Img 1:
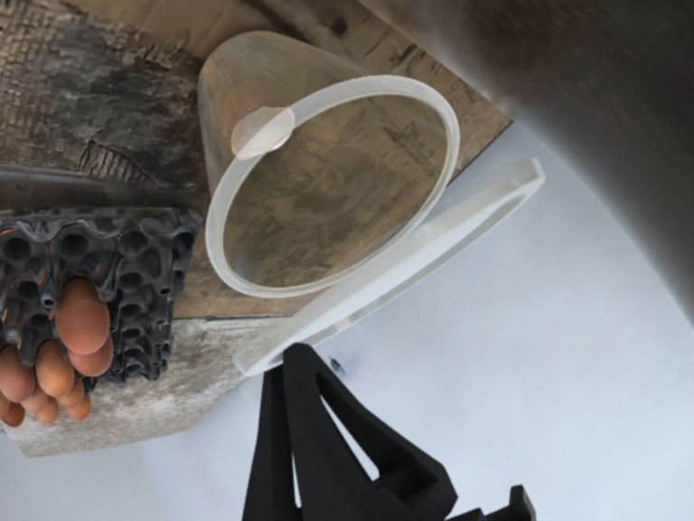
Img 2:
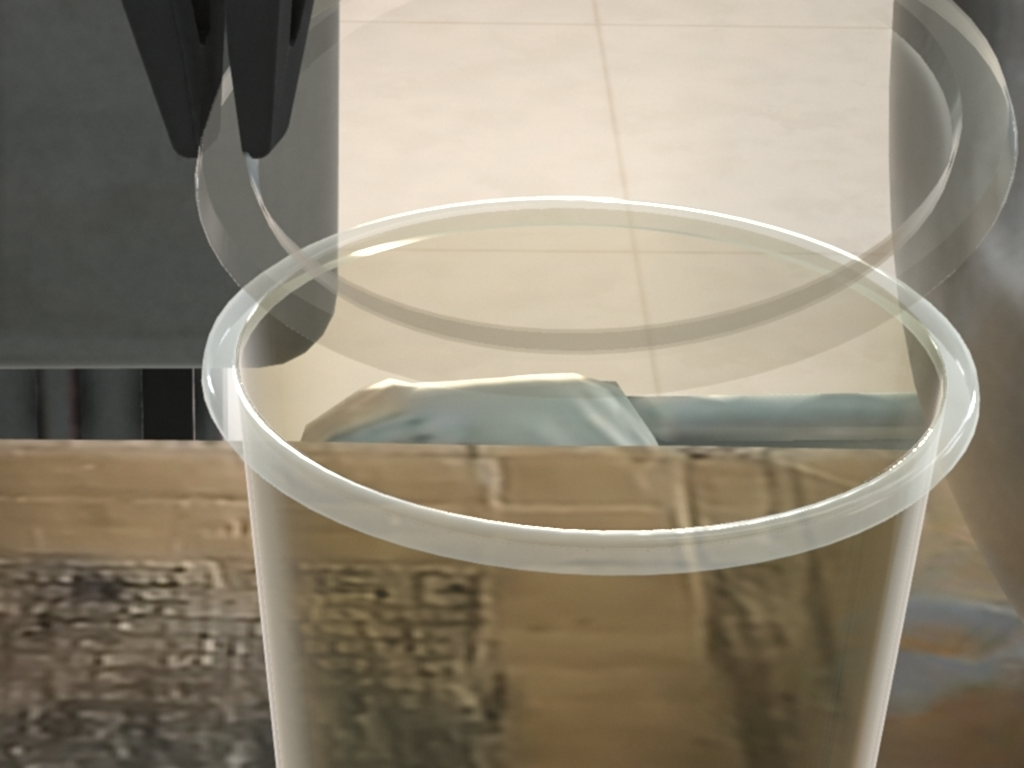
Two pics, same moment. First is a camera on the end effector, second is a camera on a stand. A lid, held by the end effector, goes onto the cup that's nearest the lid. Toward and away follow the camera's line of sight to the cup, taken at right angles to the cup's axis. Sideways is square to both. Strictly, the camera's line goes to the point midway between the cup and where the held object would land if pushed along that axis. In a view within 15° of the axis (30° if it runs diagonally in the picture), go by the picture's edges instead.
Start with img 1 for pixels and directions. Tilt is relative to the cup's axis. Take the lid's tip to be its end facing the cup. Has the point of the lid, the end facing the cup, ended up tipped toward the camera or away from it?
Toward the camera

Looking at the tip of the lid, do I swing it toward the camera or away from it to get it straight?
Away

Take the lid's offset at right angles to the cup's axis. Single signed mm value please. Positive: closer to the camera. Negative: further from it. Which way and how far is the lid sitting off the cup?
4.5

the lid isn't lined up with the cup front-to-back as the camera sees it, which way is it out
forward, toward the camera

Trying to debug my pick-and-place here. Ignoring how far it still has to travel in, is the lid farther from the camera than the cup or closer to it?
Closer

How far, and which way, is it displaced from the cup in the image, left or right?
0.7 mm left
